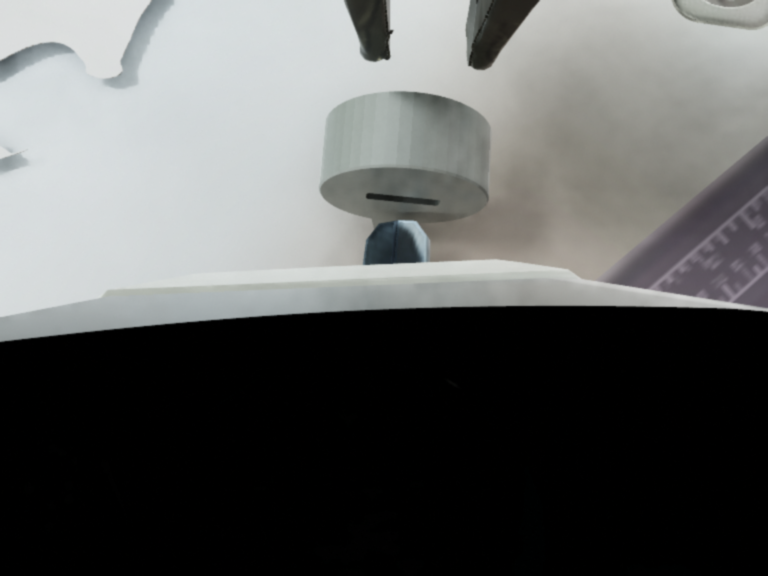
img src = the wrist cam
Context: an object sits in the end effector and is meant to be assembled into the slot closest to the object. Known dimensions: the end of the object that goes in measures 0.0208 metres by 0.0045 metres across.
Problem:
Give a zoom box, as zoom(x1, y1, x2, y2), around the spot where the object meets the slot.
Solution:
zoom(330, 160, 480, 310)
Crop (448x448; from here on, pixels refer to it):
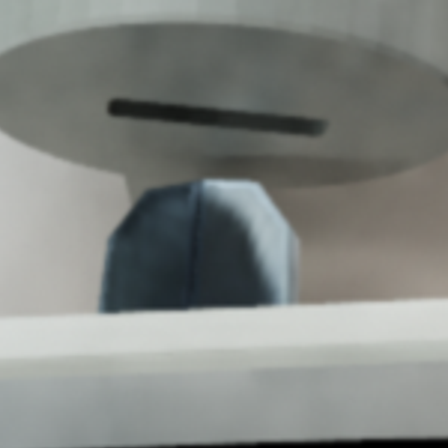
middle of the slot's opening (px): [217, 118]
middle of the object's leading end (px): [205, 186]
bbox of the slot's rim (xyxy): [106, 97, 331, 137]
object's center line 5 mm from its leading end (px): [202, 229]
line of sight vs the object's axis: 66 degrees
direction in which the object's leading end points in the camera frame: [0.07, -0.95, 0.29]
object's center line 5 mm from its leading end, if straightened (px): [202, 231]
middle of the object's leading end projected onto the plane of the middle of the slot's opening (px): [208, 155]
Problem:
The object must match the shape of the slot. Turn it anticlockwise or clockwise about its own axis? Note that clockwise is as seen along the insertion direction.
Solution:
clockwise
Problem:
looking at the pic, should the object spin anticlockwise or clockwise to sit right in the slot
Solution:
clockwise
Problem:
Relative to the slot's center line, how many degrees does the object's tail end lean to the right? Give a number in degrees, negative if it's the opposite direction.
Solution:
0
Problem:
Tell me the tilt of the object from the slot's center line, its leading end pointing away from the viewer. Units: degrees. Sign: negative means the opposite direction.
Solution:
8
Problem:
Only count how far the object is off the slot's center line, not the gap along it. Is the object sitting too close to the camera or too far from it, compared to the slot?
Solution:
Too far
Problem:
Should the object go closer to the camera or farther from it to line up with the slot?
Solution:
Closer
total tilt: 8 degrees
